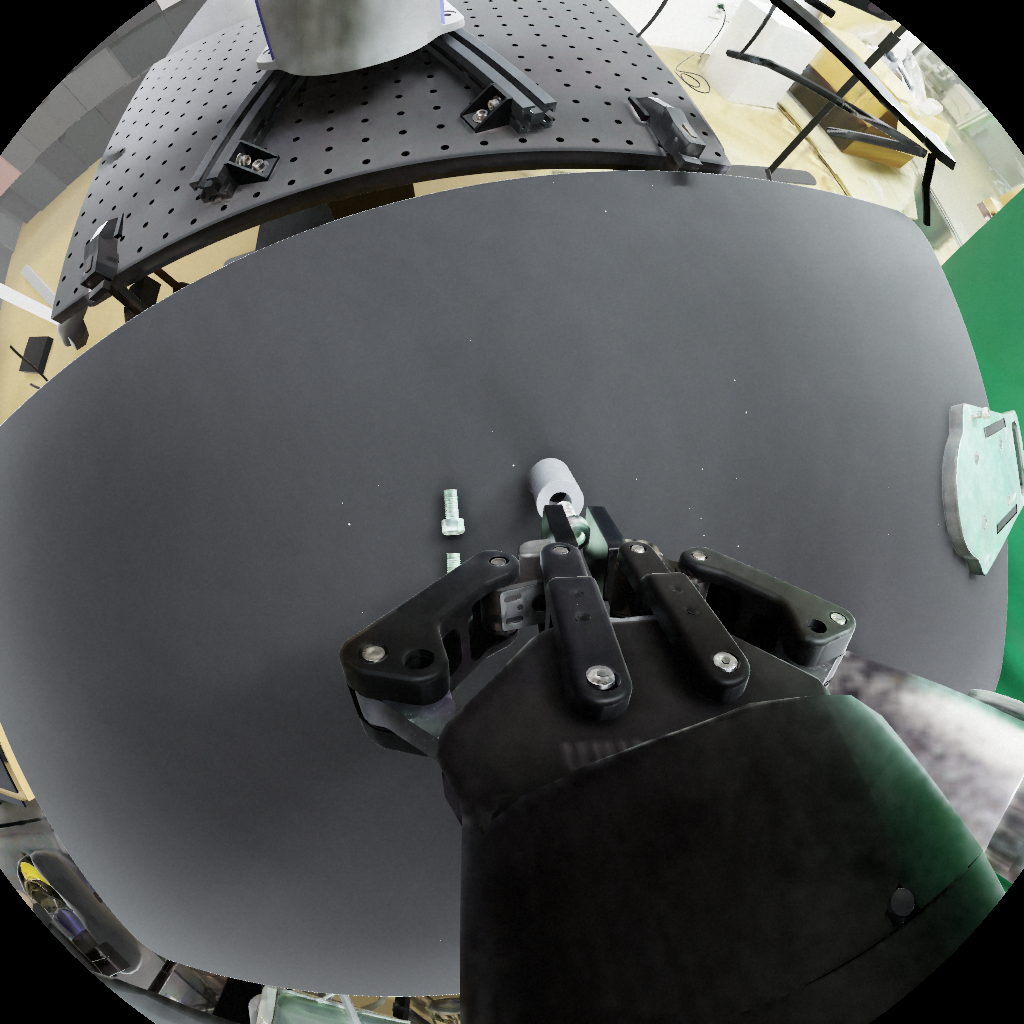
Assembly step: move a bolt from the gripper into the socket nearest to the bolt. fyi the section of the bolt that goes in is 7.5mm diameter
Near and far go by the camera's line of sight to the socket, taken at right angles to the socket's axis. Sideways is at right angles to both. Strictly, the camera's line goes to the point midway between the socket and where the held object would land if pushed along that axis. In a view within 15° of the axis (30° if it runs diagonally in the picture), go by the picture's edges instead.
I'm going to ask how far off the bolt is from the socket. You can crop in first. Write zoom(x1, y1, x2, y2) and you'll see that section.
zoom(540, 450, 640, 550)
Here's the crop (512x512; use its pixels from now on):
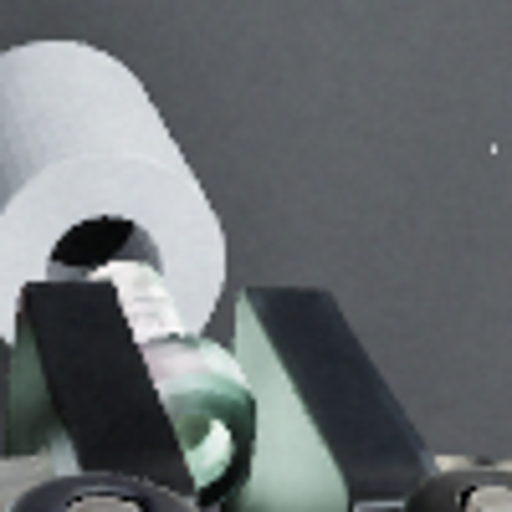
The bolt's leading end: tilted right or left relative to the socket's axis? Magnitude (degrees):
Left, 1°
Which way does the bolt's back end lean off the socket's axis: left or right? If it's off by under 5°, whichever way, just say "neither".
neither
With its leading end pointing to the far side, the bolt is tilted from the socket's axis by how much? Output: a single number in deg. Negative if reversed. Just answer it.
-6
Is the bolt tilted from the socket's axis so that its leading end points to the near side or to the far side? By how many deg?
Near side, 6°
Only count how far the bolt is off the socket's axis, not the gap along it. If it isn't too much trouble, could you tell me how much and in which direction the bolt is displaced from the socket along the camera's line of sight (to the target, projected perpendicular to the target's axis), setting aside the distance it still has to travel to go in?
2.5 mm toward the camera
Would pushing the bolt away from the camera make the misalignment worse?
No
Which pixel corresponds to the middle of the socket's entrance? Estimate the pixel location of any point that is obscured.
x=104, y=271
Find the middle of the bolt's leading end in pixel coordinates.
x=120, y=301
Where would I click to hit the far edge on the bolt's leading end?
x=135, y=337
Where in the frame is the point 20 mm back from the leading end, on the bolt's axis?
x=177, y=424
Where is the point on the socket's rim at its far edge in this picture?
x=124, y=321
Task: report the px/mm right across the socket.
11.2
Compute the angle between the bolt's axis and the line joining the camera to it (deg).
31°
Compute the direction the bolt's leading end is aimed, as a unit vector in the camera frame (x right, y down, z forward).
[-0.11, -0.47, 0.88]
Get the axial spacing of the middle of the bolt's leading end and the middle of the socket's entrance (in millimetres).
12.9 mm
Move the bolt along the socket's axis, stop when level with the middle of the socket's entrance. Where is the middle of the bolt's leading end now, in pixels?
x=97, y=246
